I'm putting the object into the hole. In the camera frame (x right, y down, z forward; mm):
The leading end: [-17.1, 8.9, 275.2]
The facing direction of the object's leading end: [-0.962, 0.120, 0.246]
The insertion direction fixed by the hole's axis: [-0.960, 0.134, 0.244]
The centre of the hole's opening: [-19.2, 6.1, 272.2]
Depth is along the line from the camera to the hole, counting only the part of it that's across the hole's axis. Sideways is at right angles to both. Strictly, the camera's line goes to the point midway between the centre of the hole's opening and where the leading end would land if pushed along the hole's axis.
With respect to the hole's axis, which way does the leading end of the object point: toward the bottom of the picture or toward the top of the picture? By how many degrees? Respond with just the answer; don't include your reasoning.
up, 1°
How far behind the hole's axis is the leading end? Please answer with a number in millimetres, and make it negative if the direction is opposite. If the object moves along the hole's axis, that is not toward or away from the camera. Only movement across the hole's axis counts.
3.3
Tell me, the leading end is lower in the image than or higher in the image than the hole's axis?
lower
